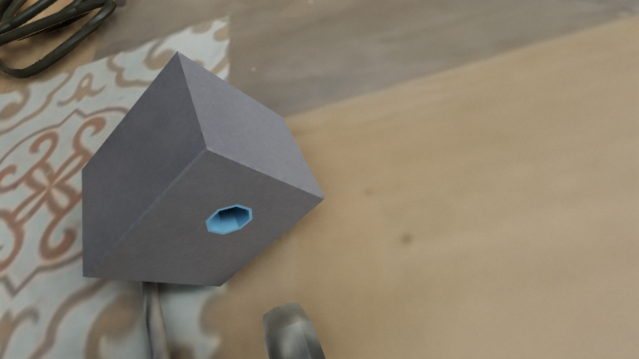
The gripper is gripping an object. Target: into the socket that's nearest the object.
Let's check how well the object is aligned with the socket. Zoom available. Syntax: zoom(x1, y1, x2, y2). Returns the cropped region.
zoom(100, 29, 430, 359)
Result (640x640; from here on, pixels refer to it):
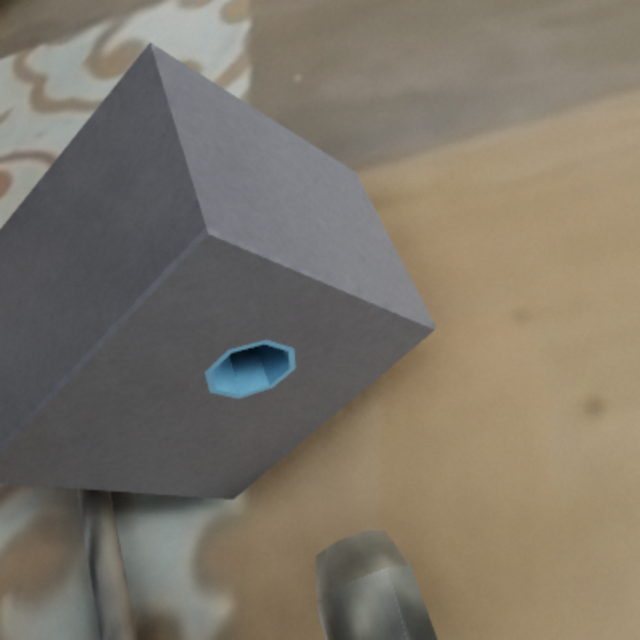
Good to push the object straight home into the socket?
Not yet. Tilt the object's tail end 2.7° closer to the camera, pivoting on its leading end. Shift the object 4 mm left and 9 mm farther from the camera. Then push it straight in.
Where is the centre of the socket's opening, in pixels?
(252, 370)
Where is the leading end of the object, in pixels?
(350, 547)
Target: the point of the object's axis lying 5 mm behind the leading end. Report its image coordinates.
(366, 595)
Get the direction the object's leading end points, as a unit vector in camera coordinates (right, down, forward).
[-0.38, -0.76, 0.53]
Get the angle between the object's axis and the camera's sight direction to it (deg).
74.2°
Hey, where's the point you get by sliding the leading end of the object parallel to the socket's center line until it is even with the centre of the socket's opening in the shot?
(273, 323)
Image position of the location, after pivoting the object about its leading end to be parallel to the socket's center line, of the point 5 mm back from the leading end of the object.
(366, 594)
